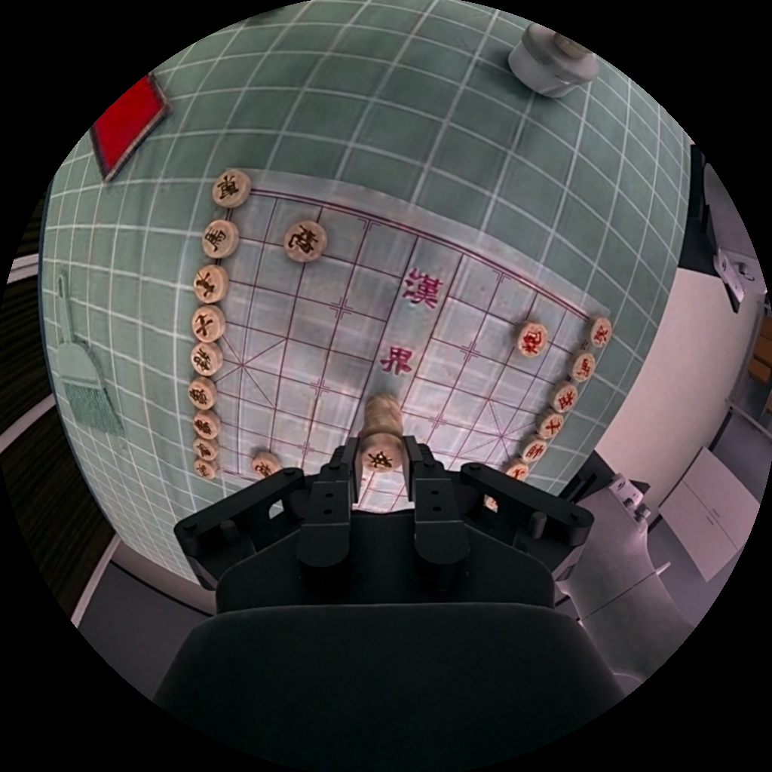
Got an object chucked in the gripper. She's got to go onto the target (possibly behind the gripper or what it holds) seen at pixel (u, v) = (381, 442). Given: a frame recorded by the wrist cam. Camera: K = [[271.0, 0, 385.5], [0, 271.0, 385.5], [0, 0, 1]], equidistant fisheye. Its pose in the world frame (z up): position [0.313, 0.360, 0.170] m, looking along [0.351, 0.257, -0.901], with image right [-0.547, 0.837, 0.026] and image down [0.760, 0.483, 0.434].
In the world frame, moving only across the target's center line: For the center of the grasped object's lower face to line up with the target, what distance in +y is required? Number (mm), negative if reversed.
-1.2
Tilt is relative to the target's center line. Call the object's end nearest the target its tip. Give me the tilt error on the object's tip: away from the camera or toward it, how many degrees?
Toward the camera, 8°
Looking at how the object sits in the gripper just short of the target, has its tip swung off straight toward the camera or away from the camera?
Its tip has swung 8° toward the camera.
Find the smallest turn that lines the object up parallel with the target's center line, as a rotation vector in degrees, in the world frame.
[5, -6, 0]
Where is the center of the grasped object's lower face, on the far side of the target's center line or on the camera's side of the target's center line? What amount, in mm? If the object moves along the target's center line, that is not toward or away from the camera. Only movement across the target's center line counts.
far side, 2.2 mm
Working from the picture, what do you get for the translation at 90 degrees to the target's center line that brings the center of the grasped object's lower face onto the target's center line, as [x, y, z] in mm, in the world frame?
[-1.9, -1.2, 0.0]
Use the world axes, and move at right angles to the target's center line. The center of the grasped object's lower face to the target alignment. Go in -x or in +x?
-x
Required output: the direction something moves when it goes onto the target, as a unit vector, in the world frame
[0.00, 0.00, -1.00]
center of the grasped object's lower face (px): [381, 447]
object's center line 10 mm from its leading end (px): [382, 460]
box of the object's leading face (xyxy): [360, 432, 403, 461]
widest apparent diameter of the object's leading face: 43 px
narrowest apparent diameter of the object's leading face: 29 px
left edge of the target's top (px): [360, 442]
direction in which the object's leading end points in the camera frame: [-0.03, -0.55, 0.83]
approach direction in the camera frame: [-0.03, -0.43, 0.90]
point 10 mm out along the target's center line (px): [382, 453]
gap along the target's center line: 2.1 mm
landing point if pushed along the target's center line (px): [381, 445]
